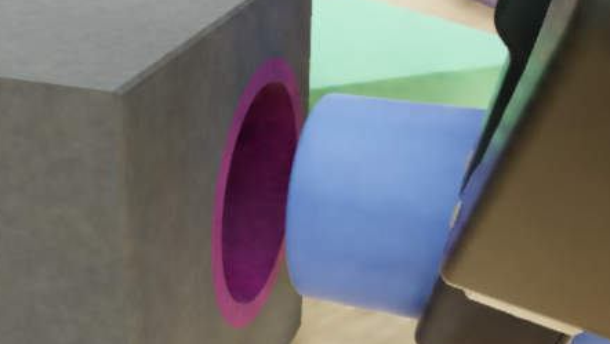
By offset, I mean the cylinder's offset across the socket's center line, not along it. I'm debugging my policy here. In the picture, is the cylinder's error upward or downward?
Upward
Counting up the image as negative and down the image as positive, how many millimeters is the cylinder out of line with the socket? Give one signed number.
-1.3 mm
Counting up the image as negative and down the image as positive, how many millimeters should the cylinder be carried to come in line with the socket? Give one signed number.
+1.3 mm
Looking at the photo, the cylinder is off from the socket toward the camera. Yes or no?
No
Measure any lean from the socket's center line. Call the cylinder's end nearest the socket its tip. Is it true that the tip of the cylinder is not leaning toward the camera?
Yes
